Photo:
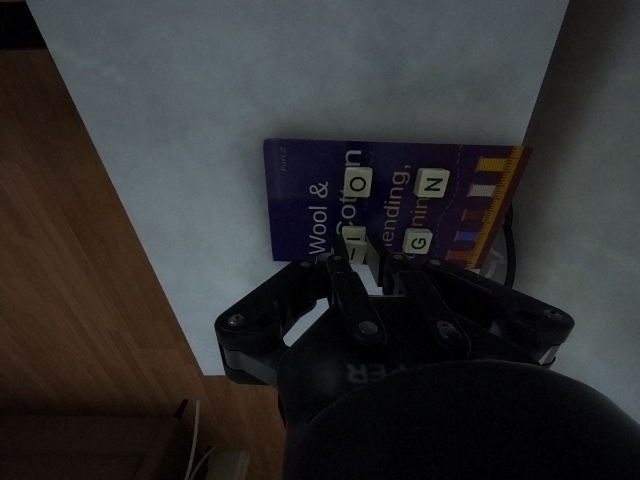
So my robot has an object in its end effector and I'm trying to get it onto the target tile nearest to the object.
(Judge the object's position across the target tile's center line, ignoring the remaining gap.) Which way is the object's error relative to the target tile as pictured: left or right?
Left
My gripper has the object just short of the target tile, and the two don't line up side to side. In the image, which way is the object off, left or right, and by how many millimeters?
Left, 3.3 mm
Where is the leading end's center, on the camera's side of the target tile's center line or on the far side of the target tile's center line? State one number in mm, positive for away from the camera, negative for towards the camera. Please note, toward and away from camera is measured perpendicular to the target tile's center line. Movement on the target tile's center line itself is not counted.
1.2
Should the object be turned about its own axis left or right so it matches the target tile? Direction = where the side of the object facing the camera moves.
Left
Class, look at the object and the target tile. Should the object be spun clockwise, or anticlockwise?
anticlockwise
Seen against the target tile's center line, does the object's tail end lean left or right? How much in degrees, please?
Right, 1°
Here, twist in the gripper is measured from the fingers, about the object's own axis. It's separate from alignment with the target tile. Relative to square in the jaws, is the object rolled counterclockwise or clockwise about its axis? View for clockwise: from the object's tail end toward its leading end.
Clockwise
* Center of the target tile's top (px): (353, 238)
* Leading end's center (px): (352, 250)
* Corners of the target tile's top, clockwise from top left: (342, 228), (366, 228), (364, 248), (341, 248)
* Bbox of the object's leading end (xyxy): [337, 239, 367, 261]
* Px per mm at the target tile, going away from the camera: 1.1
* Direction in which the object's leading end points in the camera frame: [-0.02, -0.55, 0.83]
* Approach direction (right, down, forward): [0.02, -0.47, 0.88]
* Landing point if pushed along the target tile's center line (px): (350, 240)
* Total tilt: 6°
